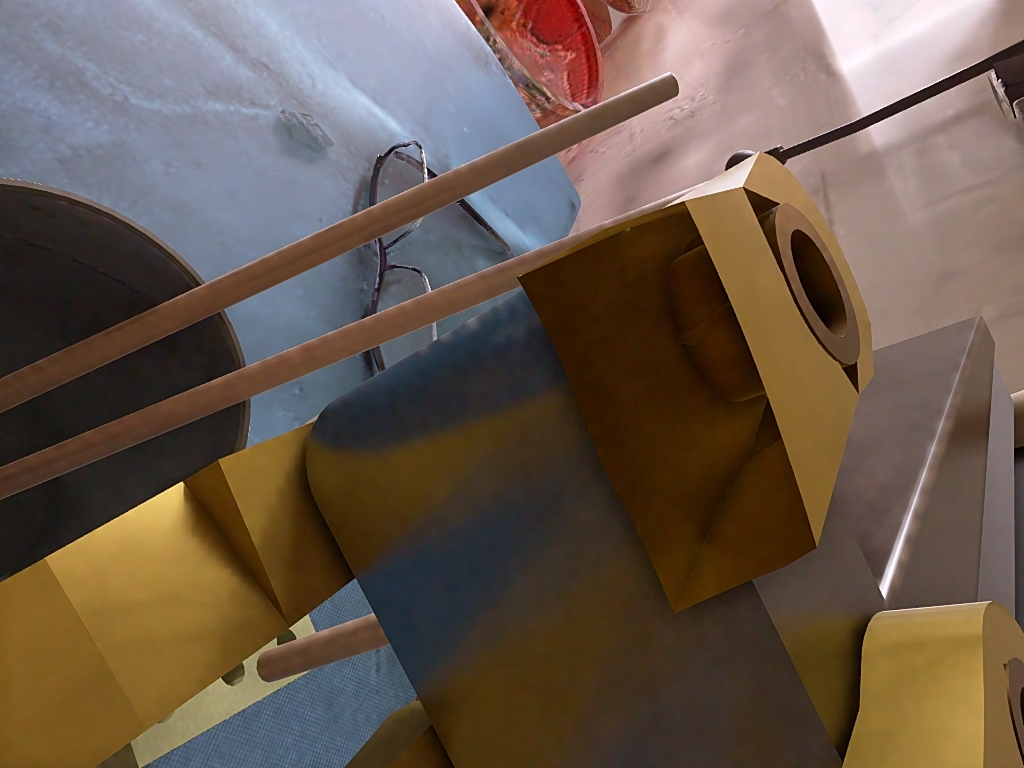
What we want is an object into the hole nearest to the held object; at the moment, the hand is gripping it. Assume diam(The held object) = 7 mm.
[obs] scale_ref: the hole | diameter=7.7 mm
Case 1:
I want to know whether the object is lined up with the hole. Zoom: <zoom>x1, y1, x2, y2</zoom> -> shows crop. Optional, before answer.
<zoom>170, 588, 350, 768</zoom>
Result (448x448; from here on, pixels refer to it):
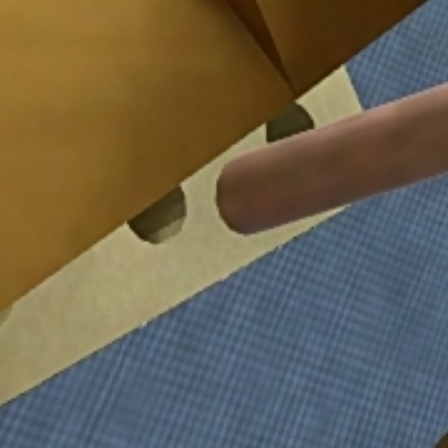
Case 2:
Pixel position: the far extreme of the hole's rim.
[182, 187]
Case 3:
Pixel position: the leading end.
[243, 195]
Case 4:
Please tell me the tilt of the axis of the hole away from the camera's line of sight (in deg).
46°
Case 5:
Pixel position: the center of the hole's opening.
[153, 202]
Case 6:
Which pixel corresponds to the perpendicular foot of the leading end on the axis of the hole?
[234, 159]
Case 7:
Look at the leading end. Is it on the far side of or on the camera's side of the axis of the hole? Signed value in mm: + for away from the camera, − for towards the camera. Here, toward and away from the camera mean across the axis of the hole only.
-0.6
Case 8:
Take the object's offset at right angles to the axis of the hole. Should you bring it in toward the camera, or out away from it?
Out away from it
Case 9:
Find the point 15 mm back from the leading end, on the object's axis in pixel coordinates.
[359, 156]
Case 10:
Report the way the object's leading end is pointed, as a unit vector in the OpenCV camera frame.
[-0.82, 0.40, 0.42]
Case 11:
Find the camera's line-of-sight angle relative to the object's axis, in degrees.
39°
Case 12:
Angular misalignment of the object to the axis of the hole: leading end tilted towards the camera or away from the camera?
Away
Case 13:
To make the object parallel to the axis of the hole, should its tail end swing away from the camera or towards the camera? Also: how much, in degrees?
Away, 10°
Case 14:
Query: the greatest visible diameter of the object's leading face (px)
82 px
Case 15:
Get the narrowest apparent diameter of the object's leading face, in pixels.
64 px
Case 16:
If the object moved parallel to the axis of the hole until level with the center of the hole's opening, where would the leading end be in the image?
[162, 237]
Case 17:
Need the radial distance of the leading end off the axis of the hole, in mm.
3.2 mm
